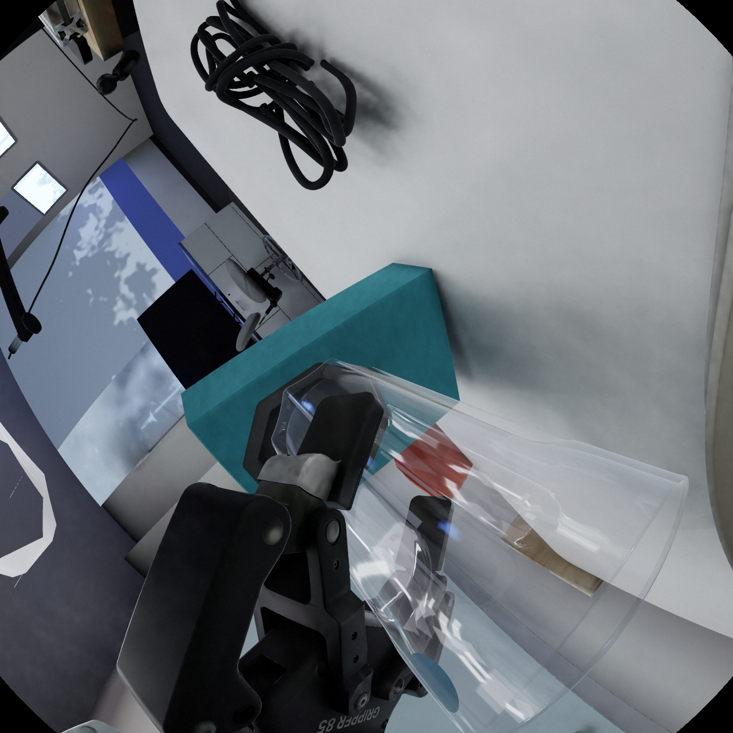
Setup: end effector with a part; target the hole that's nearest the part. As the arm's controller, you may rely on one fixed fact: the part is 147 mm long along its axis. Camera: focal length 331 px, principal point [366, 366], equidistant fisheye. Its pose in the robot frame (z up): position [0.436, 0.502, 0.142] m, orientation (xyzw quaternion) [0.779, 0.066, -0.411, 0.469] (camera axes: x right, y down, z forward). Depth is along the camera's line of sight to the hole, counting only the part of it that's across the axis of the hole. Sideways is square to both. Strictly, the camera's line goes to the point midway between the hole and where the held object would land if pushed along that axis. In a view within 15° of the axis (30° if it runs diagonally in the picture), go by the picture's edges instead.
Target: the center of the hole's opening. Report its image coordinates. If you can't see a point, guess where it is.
[322, 440]
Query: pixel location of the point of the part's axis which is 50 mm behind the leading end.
[391, 470]
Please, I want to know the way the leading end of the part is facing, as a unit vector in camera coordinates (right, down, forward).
[-0.55, -0.29, 0.78]
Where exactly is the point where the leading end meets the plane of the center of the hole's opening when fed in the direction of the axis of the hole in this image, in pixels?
[330, 418]
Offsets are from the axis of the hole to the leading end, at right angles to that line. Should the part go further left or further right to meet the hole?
left
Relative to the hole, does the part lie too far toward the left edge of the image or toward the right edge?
It lies too far toward the right edge.
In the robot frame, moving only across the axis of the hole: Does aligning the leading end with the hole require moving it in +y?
No
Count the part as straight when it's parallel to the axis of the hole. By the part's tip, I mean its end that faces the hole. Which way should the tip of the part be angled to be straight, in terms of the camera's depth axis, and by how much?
Toward the camera, 2°
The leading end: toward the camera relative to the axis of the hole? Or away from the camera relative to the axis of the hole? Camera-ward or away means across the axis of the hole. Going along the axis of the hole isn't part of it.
Toward
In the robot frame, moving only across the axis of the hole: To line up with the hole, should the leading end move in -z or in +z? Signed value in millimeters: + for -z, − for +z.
-11
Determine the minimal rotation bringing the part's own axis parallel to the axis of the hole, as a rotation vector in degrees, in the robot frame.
[0, -1, -2]
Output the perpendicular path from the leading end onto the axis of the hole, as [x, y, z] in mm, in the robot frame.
[2.0, -7.5, 11.3]
